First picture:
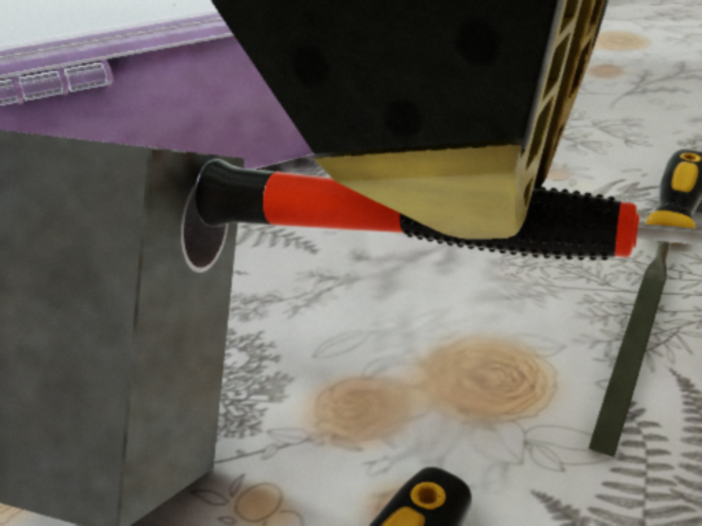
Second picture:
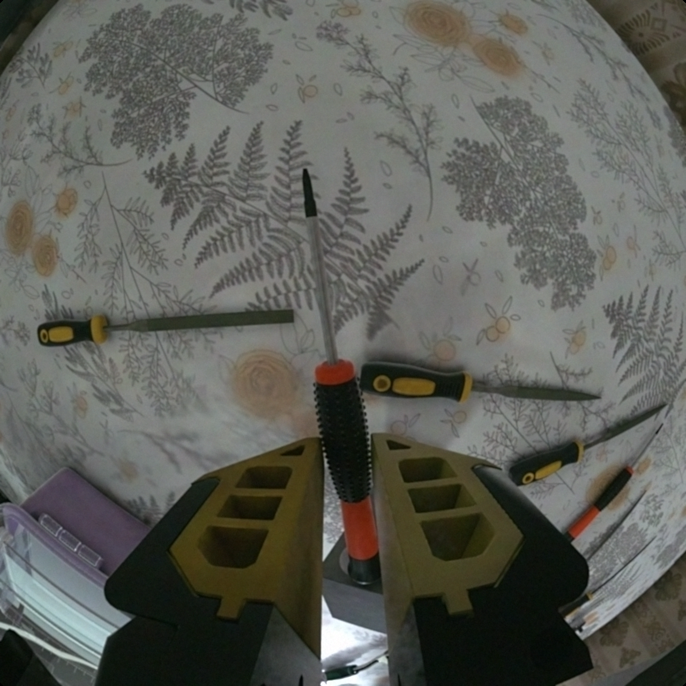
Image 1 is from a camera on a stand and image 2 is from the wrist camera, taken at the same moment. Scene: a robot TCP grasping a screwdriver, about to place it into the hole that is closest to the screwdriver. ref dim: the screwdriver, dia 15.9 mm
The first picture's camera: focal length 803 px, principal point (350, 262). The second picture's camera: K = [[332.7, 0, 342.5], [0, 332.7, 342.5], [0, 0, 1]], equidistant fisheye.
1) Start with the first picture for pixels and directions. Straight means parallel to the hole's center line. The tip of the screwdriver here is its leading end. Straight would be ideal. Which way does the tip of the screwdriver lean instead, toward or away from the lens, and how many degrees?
Away from the lens, 4°
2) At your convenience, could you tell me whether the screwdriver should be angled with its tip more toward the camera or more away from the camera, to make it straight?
Toward
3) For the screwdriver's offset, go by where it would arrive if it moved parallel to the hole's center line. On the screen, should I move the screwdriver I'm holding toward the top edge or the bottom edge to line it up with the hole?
bottom
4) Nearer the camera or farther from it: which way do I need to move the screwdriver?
Farther from it.
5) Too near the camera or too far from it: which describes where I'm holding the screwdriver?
Too near the camera.
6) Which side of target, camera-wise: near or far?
Near.
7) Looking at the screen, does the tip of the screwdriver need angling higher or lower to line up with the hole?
Higher
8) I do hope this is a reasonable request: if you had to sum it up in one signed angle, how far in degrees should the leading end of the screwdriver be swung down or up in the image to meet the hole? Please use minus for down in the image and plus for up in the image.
+2°
